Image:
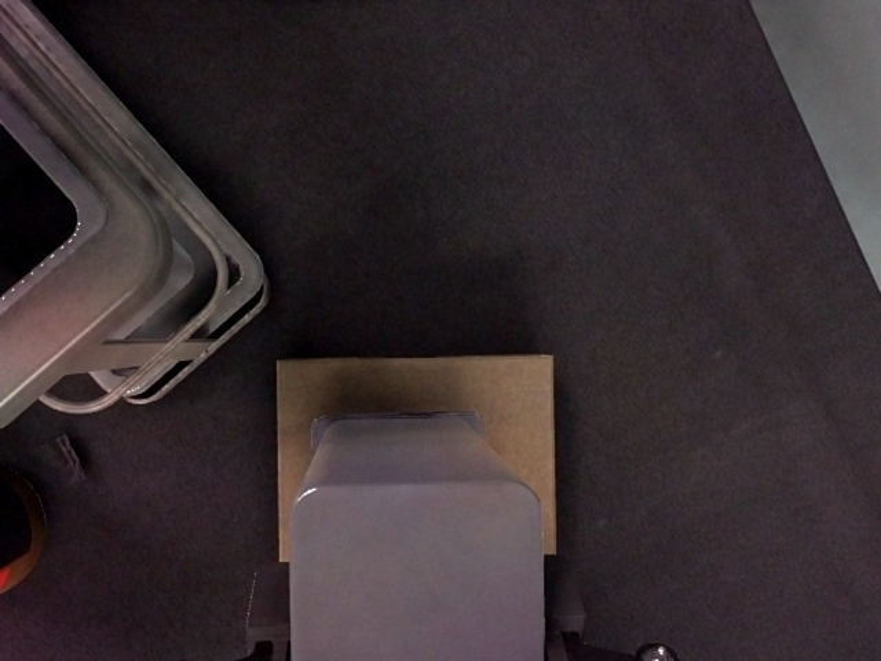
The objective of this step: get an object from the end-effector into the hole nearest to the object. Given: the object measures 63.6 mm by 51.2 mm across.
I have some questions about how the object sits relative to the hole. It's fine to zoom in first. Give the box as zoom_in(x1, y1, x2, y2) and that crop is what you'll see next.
zoom_in(160, 191, 630, 661)
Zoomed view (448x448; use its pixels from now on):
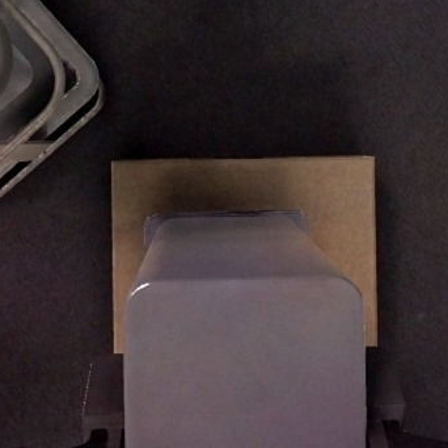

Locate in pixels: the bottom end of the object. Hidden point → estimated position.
(228, 312)

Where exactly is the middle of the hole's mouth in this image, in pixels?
(224, 308)

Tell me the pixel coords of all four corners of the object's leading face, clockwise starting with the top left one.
(144, 212), (308, 209), (311, 411), (147, 417)

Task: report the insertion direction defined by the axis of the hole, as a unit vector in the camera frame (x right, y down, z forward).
[-0.08, 0.01, 1.00]

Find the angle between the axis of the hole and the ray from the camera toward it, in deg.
10.8 degrees

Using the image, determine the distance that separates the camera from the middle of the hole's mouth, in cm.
30.2 cm

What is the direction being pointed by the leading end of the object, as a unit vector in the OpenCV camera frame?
[-0.07, 0.01, 1.00]

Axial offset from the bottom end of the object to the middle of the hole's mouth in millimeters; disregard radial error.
Unclear when looking along the axis: about 0 to 26 mm. A side view would help.

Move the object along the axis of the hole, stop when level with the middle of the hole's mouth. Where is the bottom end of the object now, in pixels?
(226, 300)

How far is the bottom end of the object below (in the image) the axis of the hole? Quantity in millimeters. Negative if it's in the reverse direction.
-3

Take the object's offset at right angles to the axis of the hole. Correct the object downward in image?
Yes
